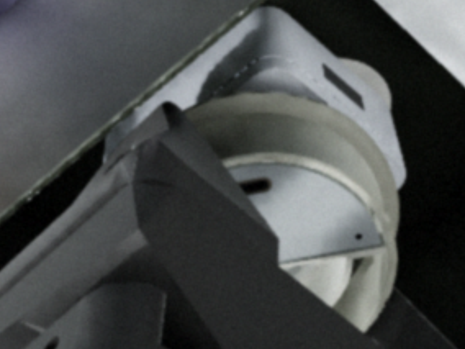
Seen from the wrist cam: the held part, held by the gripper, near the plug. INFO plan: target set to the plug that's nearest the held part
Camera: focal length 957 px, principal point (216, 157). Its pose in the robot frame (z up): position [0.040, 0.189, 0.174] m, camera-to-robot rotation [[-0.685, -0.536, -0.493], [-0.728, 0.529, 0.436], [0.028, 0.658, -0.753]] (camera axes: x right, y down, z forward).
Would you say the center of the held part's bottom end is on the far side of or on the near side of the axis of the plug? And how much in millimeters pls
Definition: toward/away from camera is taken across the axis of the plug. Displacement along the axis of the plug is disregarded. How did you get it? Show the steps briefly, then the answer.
Leading end at (255, 217), plug at (251, 194)
Gap along the axis ≈ 10.0 mm
Pushed straight on, it lands at (253, 184)
Its miss has a component of 9.7 px to the near side
Scale that way ≈ 3.46 px/mm
Offset = 9.7 / 3.46 = 2.8 mm
Answer: 2.8 mm to the near side

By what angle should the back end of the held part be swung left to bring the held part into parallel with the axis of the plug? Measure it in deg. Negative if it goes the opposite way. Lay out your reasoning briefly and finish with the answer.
Leading end at (255, 217)
10 mm back along its center line: (259, 245)
If it were straight, that would be at (258, 254)
The difference has a component of 1.3 px right
At about 5.17 px/mm, that's 1.3 / 5.17 = 0.3 mm
Its back end leans asin(0.3 / 10) = 2° that way, so its leading end points left
Answer: 2

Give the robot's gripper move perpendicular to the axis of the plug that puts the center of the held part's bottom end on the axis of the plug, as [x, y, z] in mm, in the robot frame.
[-1.9, 2.1, 0.0]

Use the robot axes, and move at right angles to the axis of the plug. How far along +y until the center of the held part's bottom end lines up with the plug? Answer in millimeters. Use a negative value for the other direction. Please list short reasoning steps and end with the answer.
Move right ≈ -0.4 mm, along [-0.62, -0.78, 0.00]
Move to the far side ≈ 2.8 mm, along [-0.78, 0.62, 0.00]
y: -0.4 × -0.78 + 2.8 × 0.62 = 2.0 mm
Answer: 2.0

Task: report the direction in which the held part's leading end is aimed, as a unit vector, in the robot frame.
[-0.15, 0.15, -0.98]

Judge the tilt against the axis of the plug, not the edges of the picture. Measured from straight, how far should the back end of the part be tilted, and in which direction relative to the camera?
12°, away from the camera

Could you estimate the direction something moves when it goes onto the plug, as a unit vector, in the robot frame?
[0.00, 0.00, -1.00]
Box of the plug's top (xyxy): [86, 56, 419, 303]
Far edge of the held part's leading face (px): (265, 329)
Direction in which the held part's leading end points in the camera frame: [-0.03, -0.48, 0.88]
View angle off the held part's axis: 33 deg
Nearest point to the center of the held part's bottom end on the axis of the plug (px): (254, 227)
